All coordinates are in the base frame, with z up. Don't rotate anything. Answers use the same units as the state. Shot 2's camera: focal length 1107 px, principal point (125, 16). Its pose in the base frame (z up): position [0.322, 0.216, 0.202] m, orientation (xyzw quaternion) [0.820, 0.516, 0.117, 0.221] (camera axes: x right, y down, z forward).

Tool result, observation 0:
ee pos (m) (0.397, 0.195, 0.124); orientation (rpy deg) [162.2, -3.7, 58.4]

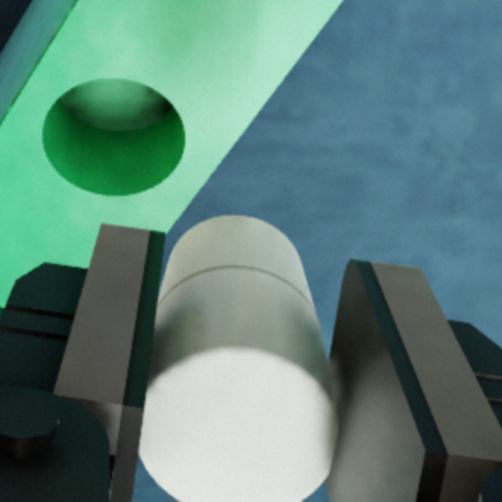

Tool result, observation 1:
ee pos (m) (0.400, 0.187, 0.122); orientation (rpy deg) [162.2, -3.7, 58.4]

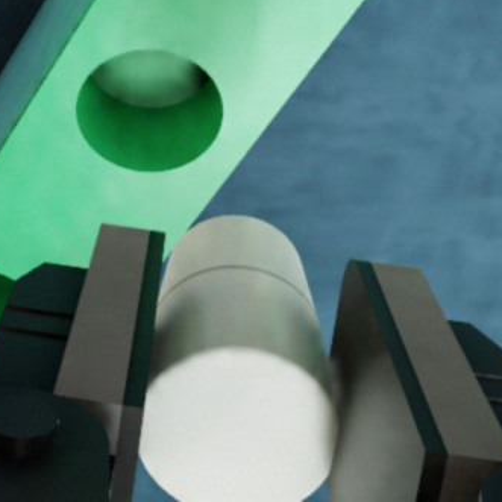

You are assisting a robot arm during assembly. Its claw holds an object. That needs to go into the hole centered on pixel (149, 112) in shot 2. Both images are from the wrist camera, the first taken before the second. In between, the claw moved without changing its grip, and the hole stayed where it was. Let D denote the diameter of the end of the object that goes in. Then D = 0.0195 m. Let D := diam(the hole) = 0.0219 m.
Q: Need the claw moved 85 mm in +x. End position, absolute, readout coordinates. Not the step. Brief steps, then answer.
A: Now at (0.400, 0.187, 0.122)
Move by (0.085, 0.000, 0.000)
x: 0.400 + 0.085 = 0.485
y: 0.187 + 0.000 = 0.187
z: 0.122 + 0.000 = 0.122
Answer: (0.485, 0.187, 0.122)
